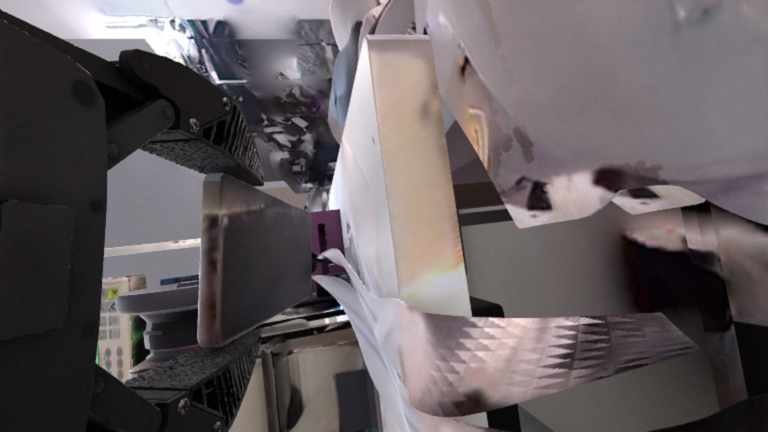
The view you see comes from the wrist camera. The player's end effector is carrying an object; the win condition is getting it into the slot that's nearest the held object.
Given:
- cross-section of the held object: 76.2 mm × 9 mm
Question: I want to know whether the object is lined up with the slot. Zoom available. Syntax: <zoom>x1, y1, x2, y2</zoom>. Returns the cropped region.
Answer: <zoom>170, 100, 430, 360</zoom>
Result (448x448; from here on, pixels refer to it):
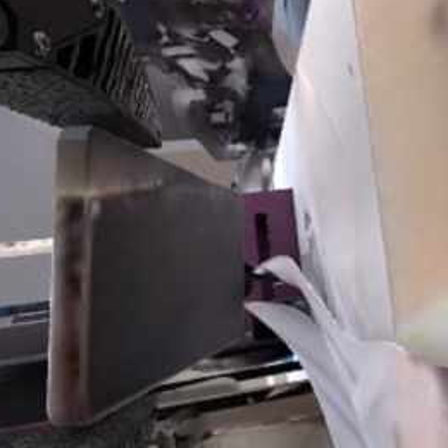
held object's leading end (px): (236,265)
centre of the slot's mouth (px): (264,257)
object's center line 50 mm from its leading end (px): (208,266)
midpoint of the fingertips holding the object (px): (161,269)
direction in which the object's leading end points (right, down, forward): [0.03, 0.10, 0.99]

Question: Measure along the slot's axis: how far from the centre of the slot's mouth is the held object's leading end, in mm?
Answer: Hard to tell when looking along the axis: probably 174 to 227 mm. A look from the side would settle it.
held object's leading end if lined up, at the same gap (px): (272,253)
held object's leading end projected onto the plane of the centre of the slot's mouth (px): (242,265)

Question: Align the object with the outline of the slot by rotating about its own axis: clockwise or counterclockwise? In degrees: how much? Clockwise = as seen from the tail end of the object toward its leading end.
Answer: counterclockwise, 6°

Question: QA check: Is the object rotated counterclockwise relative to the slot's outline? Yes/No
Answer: No

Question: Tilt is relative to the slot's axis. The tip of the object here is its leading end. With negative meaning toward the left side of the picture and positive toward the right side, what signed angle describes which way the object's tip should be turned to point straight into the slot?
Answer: -13°

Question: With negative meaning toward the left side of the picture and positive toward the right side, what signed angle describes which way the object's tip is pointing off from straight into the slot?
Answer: +13°

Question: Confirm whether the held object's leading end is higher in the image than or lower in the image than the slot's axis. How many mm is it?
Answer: lower, 6.7 mm

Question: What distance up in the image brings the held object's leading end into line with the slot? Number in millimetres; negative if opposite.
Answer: 6.7
